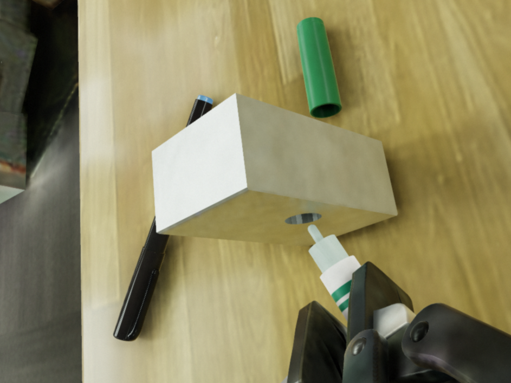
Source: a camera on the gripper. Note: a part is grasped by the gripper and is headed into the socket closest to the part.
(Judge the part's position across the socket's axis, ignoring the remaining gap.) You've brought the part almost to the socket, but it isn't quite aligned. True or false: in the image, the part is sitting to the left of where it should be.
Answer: False

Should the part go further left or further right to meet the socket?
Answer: left

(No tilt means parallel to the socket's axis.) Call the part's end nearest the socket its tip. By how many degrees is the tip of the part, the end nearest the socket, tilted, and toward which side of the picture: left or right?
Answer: 23° to the left
